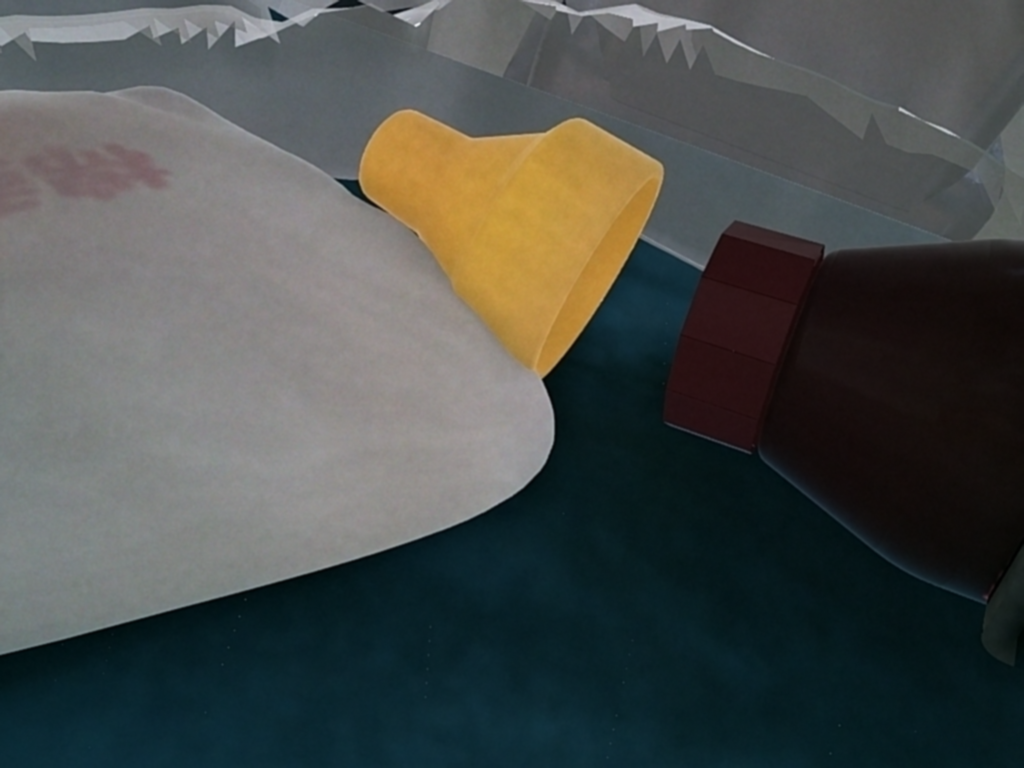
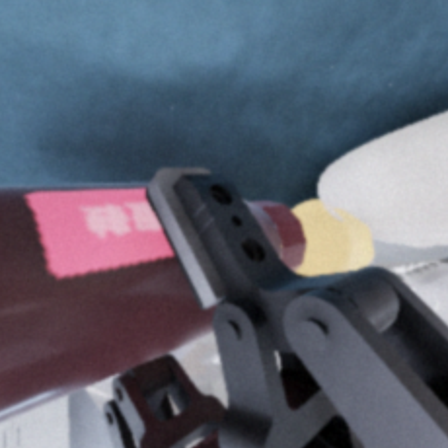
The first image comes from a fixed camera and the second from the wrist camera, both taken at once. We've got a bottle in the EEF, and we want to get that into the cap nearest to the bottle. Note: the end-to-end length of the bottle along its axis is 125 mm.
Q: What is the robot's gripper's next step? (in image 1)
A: Tilt the bottle's tail end 13° down in the image and 7° farther from the camera, pivoting on its leading end. Move the bottle 2 mm down in the image and 7 mm closer to the camera. Then guide it straight in.
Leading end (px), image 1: (701, 325)
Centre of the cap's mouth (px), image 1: (598, 278)
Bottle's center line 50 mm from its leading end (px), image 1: (1005, 421)
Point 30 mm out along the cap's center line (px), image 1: (752, 371)
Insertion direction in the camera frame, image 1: [-0.83, -0.53, 0.16]
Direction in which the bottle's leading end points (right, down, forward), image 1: [-0.90, -0.32, 0.31]
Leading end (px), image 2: (270, 240)
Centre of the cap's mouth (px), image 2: (309, 243)
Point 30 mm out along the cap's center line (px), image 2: (265, 235)
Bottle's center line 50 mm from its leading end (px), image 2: (185, 258)
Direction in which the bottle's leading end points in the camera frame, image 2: [0.78, -0.12, 0.62]
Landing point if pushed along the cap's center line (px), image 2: (296, 245)
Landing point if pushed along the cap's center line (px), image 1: (609, 270)
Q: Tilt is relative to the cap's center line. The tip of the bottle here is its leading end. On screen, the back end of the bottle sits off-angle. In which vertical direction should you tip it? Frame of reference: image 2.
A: Up
